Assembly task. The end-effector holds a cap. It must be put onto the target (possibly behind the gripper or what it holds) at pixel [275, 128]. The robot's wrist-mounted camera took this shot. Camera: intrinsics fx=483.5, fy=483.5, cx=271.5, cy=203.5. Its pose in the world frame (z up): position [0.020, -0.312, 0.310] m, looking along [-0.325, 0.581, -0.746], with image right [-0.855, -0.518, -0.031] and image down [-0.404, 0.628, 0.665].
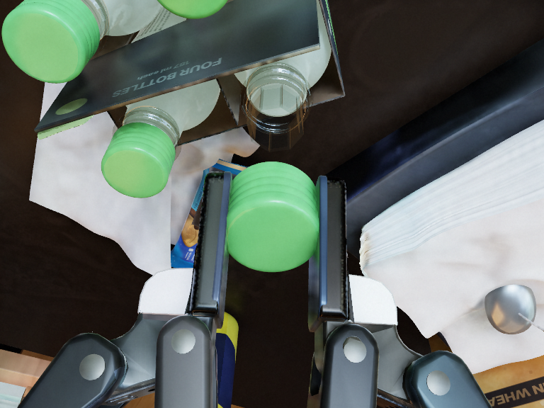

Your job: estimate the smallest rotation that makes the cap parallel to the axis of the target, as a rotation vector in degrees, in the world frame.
[-3, -1, 0]
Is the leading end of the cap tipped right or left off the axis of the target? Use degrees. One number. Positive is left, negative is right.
1
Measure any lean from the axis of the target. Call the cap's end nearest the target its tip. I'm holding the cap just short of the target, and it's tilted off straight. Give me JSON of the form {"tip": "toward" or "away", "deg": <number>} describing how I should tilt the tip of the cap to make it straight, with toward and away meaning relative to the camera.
{"tip": "toward", "deg": 3}
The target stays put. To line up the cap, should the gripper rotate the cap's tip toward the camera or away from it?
Rotate the tip 3° toward the camera.
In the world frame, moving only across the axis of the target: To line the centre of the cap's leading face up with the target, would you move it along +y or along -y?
+y
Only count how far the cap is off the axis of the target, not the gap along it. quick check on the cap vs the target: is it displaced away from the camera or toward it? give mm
toward the camera, 4.5 mm
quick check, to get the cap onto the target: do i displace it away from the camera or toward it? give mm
away from the camera, 4.5 mm
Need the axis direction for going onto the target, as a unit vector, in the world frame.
[0.00, 0.00, -1.00]
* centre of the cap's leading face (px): (272, 197)
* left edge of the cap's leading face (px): (226, 195)
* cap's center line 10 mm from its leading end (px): (271, 220)
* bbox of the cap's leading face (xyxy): [226, 159, 317, 231]
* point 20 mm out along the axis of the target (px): (273, 163)
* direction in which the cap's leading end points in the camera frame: [0.01, -0.62, 0.78]
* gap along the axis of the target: 42.2 mm
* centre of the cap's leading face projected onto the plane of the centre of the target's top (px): (275, 117)
